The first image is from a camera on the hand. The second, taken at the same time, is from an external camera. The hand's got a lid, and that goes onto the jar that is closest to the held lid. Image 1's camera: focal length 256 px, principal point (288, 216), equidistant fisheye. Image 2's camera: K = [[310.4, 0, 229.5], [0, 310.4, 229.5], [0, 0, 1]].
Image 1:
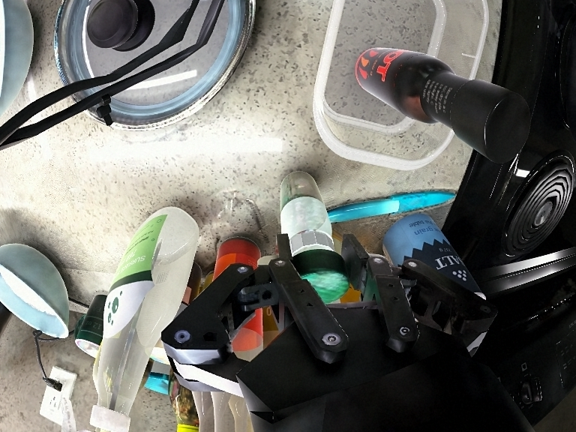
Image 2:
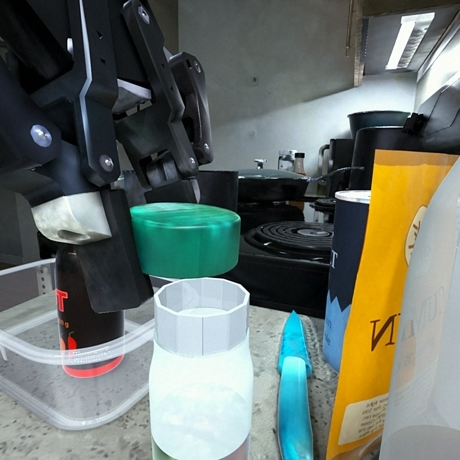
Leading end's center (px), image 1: (314, 269)
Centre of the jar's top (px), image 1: (312, 261)
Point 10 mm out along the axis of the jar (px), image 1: (314, 272)
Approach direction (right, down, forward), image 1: [-0.07, -0.60, 0.80]
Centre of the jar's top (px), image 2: (202, 294)
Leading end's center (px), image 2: (182, 257)
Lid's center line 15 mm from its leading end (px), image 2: (184, 218)
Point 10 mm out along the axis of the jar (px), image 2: (202, 269)
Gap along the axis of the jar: 13.9 mm
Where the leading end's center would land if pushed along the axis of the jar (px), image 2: (182, 292)
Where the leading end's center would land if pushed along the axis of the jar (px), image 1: (311, 254)

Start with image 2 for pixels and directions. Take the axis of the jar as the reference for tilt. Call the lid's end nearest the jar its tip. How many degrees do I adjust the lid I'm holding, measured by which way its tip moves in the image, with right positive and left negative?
3°

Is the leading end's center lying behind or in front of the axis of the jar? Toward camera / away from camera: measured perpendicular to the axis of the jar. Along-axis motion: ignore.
Behind

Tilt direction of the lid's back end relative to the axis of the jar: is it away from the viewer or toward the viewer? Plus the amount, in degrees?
Toward, 2°
